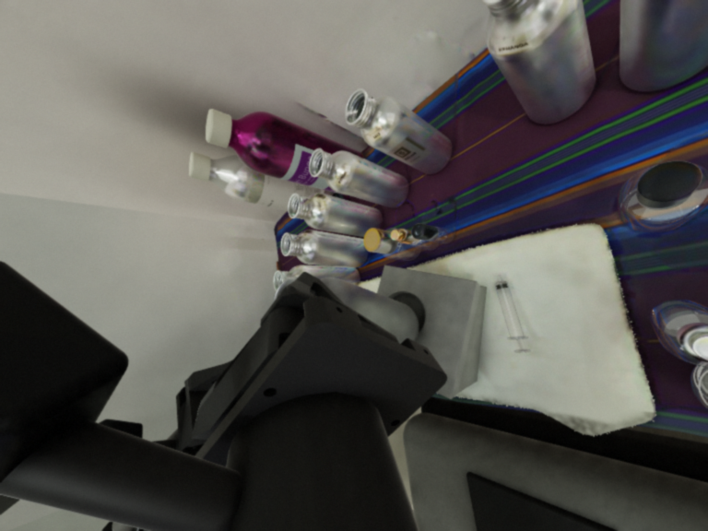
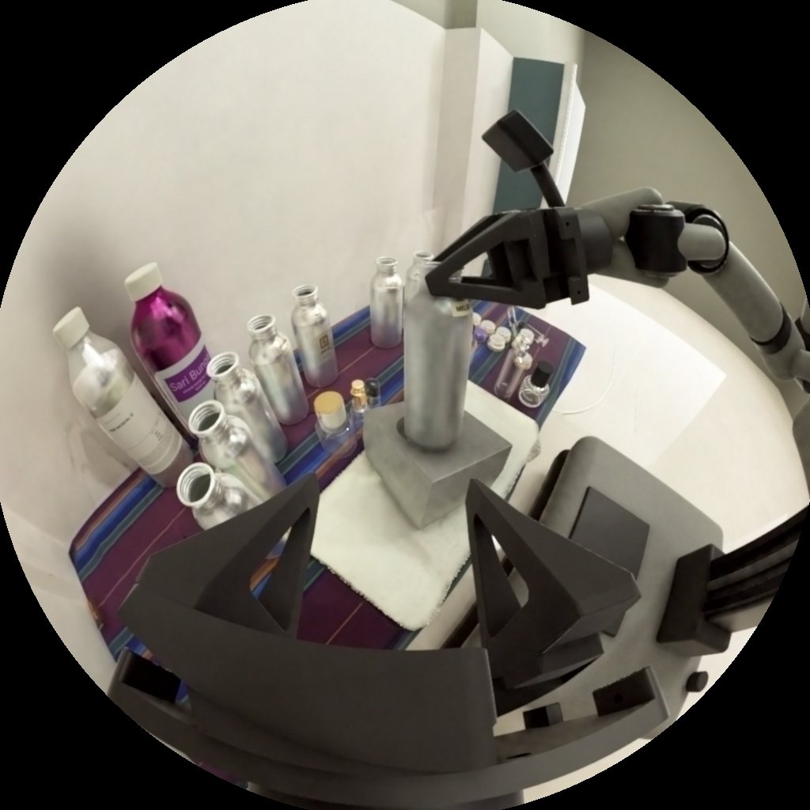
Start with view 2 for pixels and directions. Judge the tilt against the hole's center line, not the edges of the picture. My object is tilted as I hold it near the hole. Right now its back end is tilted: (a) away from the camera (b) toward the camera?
b

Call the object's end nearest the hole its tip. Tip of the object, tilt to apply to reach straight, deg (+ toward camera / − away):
4°

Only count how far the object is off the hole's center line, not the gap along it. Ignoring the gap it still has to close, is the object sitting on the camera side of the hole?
Yes

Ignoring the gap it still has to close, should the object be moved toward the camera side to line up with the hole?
No

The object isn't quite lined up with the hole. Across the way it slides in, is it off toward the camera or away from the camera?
toward

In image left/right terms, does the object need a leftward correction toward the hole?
Yes

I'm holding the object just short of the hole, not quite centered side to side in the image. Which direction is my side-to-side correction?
Leftward.

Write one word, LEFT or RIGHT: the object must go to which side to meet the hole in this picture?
LEFT

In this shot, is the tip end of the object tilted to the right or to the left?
It's tilted to the right.

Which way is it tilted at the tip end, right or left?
right

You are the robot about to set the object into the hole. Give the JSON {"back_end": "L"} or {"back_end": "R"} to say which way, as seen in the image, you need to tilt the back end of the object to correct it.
{"back_end": "R"}
